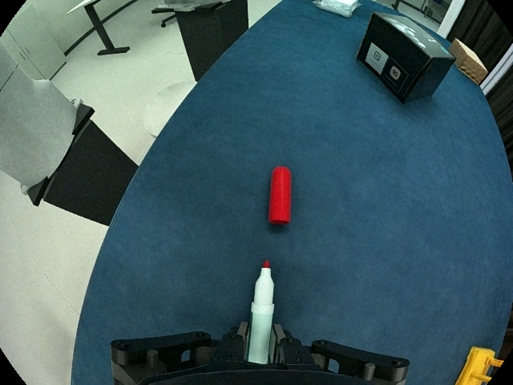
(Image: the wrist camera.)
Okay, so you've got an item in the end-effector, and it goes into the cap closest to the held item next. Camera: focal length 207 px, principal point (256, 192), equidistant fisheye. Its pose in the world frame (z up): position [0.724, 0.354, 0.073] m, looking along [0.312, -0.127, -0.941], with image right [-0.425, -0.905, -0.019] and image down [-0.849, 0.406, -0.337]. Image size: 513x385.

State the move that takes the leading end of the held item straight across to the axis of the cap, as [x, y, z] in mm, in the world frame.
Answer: [-3.7, -6.5, 2.1]
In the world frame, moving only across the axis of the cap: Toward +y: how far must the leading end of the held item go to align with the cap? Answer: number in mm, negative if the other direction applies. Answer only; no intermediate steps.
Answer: -7
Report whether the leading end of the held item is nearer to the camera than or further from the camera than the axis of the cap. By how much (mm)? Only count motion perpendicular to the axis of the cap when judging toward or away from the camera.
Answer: Hard to tell from this view: somewhere between 12 mm nearer and 4 mm further. A closer look or another angle would help.
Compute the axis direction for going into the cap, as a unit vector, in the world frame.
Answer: [0.87, -0.50, 0.00]
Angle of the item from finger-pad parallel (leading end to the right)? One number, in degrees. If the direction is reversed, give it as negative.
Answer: 0.0
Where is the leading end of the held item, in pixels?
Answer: (266, 259)
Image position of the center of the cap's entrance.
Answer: (279, 222)
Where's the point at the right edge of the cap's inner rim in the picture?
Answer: (288, 222)
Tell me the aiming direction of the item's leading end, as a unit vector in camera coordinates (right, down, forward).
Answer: [0.09, -0.93, 0.37]
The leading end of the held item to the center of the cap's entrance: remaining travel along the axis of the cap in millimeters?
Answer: 30 mm
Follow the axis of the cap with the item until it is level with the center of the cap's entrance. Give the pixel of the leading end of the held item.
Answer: (269, 221)
